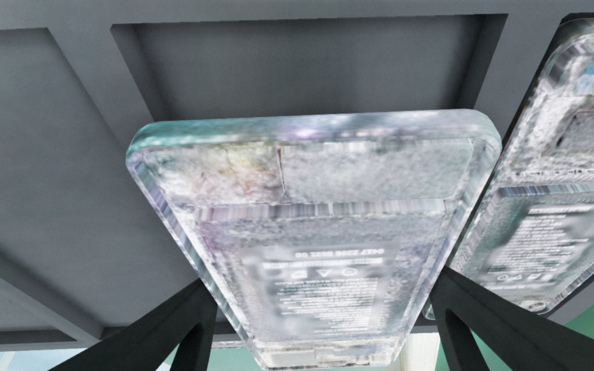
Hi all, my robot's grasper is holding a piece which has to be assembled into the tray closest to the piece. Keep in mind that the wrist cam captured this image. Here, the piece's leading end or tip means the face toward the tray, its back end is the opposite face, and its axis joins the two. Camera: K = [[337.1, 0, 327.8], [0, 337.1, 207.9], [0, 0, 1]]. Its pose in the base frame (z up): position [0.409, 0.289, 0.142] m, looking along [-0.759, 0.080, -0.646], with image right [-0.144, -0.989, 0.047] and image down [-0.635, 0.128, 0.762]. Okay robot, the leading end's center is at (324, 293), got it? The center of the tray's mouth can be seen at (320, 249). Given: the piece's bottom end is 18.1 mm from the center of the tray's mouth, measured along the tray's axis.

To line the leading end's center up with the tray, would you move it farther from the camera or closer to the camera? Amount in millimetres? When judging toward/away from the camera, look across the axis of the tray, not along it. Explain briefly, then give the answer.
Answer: Leading end at (324, 293), tray at (320, 249)
Gap along the axis ≈ 18.1 mm
Pushed straight in, it lands at (322, 253)
Its miss has a component of 4.7 px farther from the camera
Scale that way ≈ 1.32 px/mm
Offset = 4.7 / 1.32 = 3.6 mm
=> 3.6 mm closer
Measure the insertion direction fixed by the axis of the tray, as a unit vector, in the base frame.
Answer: [0.00, 0.00, -1.00]
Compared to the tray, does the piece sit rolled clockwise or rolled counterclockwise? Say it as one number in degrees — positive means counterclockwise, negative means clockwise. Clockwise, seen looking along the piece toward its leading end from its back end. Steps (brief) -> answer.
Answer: Across its leading end, its midline runs from (227, 298) to (420, 288)
Matched to the tray, that would run from (227, 297) to (420, 288)
So it's rolled about 0°
=> 0
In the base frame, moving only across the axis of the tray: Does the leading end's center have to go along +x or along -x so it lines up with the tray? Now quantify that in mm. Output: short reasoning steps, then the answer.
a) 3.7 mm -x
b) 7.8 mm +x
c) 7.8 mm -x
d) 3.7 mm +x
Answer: Move right ≈ -0.7 mm, along [-0.14, -0.99, 0.00]
Move farther from the camera ≈ -3.6 mm, along [-0.99, 0.14, 0.00]
x: -0.7 × -0.14 + -3.6 × -0.99 = 3.7 mm
=> d
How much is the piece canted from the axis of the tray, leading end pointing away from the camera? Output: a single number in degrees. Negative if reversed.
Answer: -2
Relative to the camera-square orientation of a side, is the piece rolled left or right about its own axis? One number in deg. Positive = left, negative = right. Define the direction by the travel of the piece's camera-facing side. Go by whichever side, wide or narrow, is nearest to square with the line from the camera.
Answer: 0
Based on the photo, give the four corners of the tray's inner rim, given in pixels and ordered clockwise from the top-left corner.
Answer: (107, 21), (506, 10), (392, 325), (255, 332)
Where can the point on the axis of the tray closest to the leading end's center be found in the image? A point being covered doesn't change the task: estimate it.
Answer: (322, 289)
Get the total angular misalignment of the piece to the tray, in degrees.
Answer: 2
